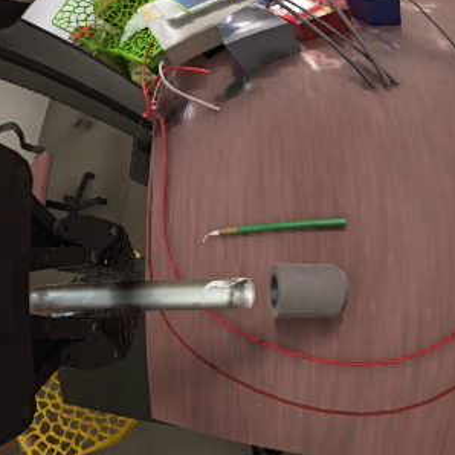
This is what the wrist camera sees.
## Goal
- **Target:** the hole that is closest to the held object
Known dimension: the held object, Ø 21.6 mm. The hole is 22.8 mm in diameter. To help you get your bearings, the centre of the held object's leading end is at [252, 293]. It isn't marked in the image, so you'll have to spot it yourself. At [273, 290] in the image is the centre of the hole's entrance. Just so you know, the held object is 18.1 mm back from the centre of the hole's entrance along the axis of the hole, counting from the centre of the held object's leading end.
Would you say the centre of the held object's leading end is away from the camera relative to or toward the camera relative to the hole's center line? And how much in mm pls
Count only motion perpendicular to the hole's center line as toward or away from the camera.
Can't tell exactly from this view: somewhere between 25.0 mm toward and 4.0 mm toward. A closer look or another angle would help.

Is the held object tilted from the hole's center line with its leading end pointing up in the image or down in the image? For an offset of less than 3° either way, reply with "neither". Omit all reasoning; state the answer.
neither
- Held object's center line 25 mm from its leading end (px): [217, 294]
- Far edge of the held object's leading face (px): [250, 293]
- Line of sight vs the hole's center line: 76°
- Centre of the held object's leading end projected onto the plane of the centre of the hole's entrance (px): [277, 293]
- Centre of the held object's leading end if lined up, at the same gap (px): [250, 290]
